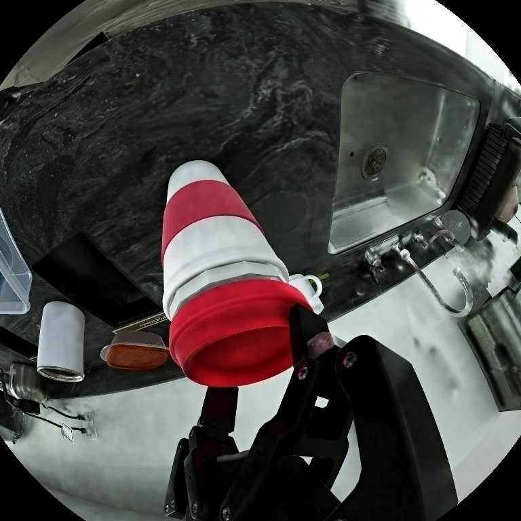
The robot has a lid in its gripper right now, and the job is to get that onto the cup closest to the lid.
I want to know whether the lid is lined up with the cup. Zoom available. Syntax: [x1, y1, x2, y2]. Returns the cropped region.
[100, 200, 330, 430]
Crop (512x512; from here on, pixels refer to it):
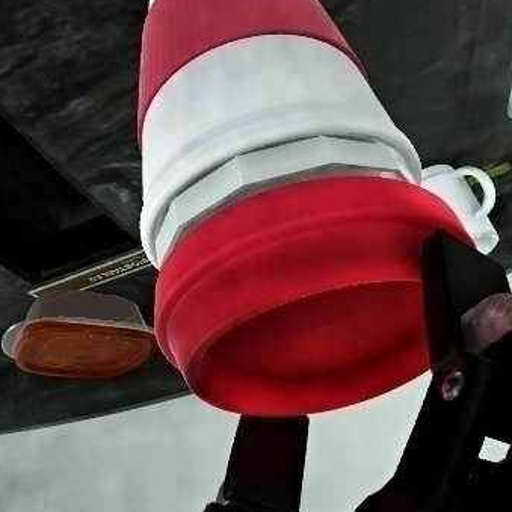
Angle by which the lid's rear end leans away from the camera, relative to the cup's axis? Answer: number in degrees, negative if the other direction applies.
-11
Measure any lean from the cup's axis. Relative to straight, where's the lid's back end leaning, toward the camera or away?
It's leaning toward the camera.
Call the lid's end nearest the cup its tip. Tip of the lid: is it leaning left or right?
Right.
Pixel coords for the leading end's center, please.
(316, 292)
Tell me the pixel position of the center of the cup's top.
(296, 250)
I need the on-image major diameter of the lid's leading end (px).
315 px
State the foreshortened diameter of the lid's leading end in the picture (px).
177 px
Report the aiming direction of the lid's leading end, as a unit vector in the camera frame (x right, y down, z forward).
[-0.28, -0.60, 0.74]
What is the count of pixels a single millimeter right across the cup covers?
3.3
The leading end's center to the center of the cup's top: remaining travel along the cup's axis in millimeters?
14.5 mm
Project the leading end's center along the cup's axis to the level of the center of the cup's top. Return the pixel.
(301, 249)
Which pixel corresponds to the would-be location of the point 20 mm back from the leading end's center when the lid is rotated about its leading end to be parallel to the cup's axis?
(339, 356)
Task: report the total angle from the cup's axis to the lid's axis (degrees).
12°
